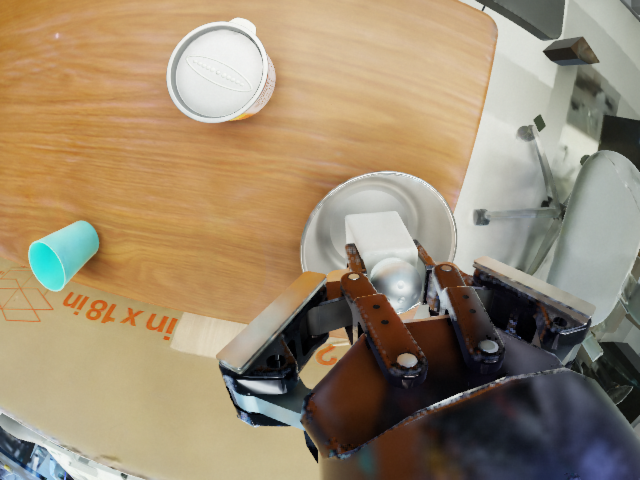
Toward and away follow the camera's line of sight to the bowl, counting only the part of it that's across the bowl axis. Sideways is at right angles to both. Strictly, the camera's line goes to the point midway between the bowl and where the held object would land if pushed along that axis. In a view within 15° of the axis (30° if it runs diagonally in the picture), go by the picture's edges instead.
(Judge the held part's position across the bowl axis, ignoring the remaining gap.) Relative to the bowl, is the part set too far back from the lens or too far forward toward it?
Too far forward toward the lens, 18.6 mm.
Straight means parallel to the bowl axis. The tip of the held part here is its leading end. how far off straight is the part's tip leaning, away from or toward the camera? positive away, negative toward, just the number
+2°
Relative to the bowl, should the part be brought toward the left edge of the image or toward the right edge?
It should be brought toward the right edge.
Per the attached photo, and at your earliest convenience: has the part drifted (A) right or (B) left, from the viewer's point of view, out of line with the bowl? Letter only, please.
B
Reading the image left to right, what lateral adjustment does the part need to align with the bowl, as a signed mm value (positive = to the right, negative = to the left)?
+1.5 mm
